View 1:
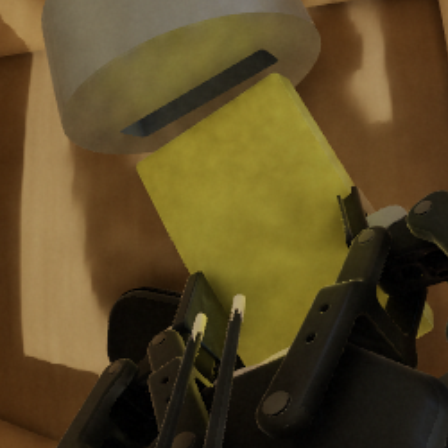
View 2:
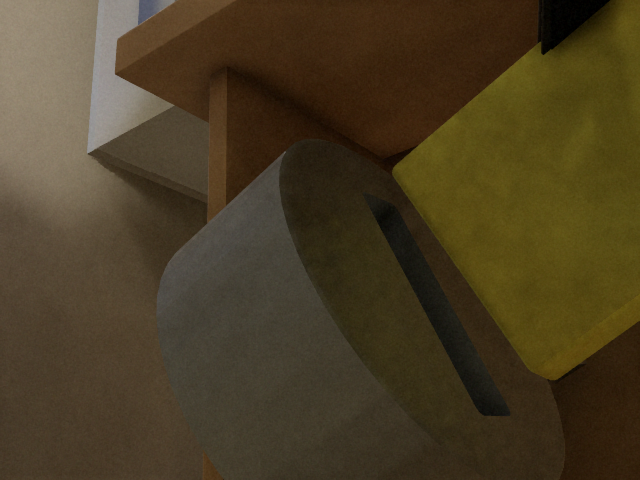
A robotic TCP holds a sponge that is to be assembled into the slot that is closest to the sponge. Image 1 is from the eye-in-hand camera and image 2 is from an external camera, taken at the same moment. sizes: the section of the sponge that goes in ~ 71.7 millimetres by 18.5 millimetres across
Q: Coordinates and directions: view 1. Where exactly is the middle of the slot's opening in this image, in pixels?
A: (197, 97)
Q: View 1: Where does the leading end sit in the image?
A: (208, 121)
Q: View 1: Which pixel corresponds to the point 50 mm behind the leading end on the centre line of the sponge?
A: (270, 230)
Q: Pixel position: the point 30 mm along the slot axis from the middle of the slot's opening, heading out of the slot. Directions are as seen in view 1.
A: (222, 163)
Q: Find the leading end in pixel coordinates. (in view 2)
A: (464, 271)
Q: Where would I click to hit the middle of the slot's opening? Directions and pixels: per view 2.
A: (432, 298)
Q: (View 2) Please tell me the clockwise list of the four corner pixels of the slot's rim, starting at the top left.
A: (359, 189), (395, 204), (513, 417), (480, 415)
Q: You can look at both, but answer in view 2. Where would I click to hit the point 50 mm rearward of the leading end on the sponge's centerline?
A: (620, 148)
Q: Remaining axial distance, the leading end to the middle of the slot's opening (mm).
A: 11.5 mm
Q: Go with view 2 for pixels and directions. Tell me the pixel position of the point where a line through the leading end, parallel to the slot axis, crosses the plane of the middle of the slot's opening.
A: (432, 296)
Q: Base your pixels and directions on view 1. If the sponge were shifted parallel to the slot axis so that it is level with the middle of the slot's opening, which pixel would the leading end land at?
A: (199, 96)
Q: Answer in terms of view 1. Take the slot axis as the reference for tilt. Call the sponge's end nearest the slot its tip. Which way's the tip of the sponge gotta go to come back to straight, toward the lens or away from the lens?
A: Away
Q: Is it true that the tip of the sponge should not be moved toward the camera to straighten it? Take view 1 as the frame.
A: Yes
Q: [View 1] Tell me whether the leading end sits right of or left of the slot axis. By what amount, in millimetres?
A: right, 0.9 mm
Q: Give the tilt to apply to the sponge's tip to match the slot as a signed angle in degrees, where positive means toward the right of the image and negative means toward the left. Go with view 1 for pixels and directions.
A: +7°
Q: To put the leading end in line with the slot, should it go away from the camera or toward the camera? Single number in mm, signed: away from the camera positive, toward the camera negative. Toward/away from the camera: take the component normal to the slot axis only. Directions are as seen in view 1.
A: -0.1
